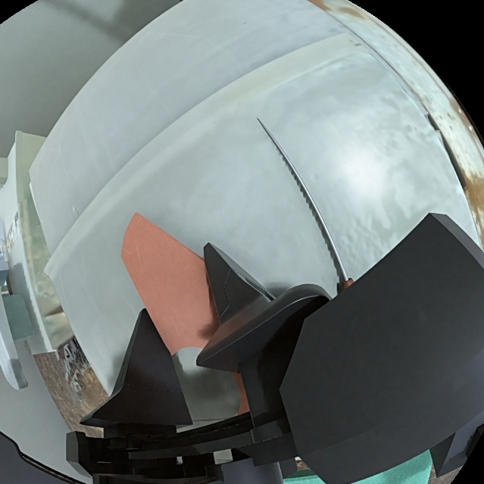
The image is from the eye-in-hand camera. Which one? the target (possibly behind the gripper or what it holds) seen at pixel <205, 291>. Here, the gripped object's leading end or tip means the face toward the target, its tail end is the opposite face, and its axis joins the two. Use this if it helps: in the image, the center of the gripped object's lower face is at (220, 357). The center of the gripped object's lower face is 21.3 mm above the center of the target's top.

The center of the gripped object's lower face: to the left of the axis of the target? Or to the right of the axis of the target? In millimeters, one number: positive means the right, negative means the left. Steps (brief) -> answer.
Leading end at (220, 357), target at (205, 291)
Gap along the axis ≈ 21.3 mm
Pushed straight on, it lands at (232, 340)
Its miss has a component of 29.9 px to the right
Scale that way ≈ 1.54 px/mm
Offset = 29.9 / 1.54 = 19.4 mm
Answer: +19.4

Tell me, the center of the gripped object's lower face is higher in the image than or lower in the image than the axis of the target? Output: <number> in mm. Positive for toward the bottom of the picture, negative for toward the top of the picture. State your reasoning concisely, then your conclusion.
Leading end at (220, 357), target at (205, 291)
Gap along the axis ≈ 21.3 mm
Pushed straight on, it lands at (232, 340)
Its miss has a component of 44.2 px toward the bottom of the picture
Scale that way ≈ 1.49 px/mm
Offset = 44.2 / 1.49 = 29.7 mm
Answer: +29.7

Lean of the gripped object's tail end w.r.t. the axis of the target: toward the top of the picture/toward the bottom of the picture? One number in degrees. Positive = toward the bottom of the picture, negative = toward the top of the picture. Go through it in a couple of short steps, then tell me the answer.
Leading end at (220, 357)
10 mm back along its center line: (213, 367)
If it were straight, that would be at (214, 367)
The difference has a component of 0.2 px toward the bottom of the picture
At about 1.54 px/mm, that's 0.2 / 1.54 = 0.1 mm
Its tail end leans asin(0.1 / 10) = 1° that way, so its leading end points toward the top of the picture
Answer: +1

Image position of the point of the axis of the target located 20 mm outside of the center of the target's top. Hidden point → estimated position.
(190, 300)

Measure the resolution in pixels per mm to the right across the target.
1.5
